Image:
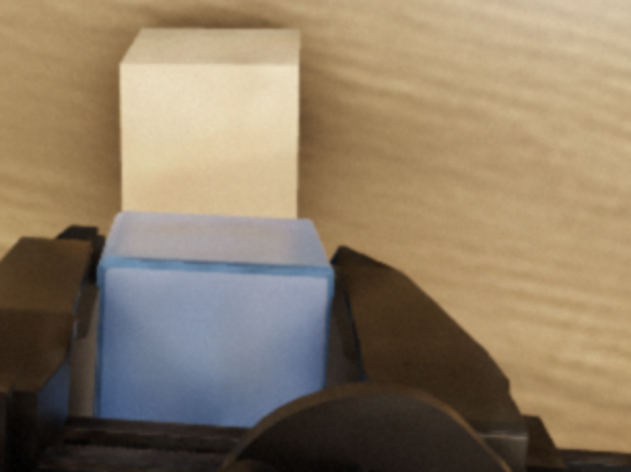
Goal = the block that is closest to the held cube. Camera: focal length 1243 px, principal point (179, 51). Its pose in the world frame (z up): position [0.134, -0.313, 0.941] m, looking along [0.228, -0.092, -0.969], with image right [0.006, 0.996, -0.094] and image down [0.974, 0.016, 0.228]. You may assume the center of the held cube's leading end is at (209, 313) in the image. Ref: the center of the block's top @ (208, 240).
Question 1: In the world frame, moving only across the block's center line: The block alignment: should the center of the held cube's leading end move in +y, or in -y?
-y

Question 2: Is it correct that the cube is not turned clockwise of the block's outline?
No

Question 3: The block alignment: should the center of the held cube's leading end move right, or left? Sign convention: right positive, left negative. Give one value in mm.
-2

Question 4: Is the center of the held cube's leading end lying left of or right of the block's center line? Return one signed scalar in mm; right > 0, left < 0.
2

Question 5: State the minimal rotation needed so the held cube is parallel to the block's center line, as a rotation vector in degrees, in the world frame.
[4, 9, 0]

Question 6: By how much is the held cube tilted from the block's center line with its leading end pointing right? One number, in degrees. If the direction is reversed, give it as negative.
-3

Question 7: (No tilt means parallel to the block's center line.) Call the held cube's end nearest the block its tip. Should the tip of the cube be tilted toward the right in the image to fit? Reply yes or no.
yes

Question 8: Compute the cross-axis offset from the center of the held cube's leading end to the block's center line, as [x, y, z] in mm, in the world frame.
[-0.5, -2.0, 0.0]

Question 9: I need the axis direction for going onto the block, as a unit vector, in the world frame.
[0.00, 0.00, -1.00]

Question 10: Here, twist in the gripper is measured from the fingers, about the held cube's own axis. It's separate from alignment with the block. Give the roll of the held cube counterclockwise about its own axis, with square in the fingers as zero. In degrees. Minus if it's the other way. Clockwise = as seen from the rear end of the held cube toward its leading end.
1

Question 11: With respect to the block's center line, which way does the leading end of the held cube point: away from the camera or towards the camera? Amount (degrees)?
Away, 10 degrees

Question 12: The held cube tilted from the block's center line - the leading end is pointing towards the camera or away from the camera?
Away
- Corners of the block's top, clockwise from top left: (118, 62), (300, 65), (294, 410), (124, 403)
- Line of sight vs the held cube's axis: 16 degrees
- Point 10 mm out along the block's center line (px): (204, 264)
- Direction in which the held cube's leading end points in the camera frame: [0.02, -0.07, 1.00]
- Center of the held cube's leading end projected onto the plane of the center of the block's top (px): (220, 244)
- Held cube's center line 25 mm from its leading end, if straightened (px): (195, 398)
